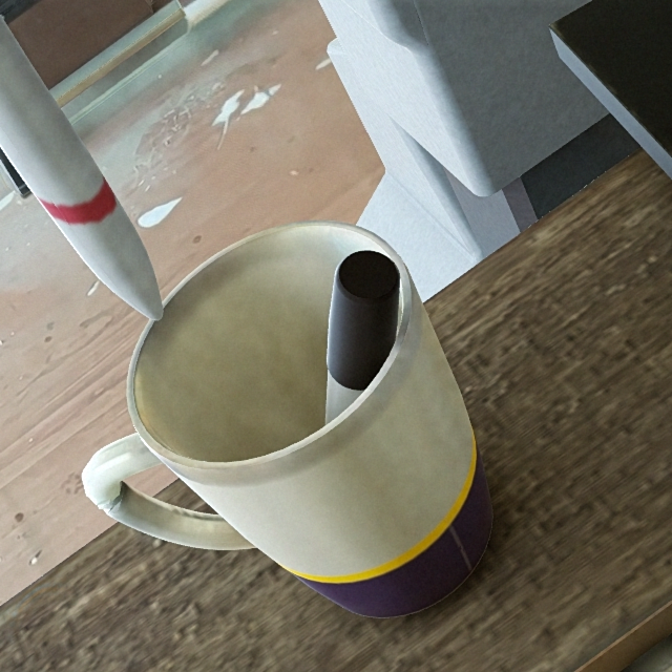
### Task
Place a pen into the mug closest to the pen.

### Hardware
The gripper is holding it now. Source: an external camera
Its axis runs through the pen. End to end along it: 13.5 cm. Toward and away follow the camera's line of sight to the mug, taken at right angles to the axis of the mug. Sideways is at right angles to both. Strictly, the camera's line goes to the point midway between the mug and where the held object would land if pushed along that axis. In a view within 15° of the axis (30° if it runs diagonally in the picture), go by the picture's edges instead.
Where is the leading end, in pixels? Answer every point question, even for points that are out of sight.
[159, 319]
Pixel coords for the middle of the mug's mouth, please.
[264, 338]
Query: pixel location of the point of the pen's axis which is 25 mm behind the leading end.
[115, 253]
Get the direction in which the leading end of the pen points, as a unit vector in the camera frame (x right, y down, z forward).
[0.37, 0.67, 0.64]
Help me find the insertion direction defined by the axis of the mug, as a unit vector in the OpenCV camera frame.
[0.38, 0.61, 0.70]
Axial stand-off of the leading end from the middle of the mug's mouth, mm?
12.9 mm
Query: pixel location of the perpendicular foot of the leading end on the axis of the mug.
[243, 308]
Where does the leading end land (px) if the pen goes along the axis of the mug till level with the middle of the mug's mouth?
[181, 348]
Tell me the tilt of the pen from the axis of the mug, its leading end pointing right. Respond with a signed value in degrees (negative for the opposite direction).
-2.7
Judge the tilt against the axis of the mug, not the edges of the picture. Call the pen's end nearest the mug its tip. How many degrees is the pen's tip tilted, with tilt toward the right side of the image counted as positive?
-2.7°
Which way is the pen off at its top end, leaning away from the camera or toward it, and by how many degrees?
Away from the camera, 4.0°
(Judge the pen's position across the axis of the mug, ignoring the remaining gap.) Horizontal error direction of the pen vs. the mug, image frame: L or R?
L
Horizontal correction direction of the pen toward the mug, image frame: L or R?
R
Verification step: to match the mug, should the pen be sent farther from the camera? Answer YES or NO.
NO
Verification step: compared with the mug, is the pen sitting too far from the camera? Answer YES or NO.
YES
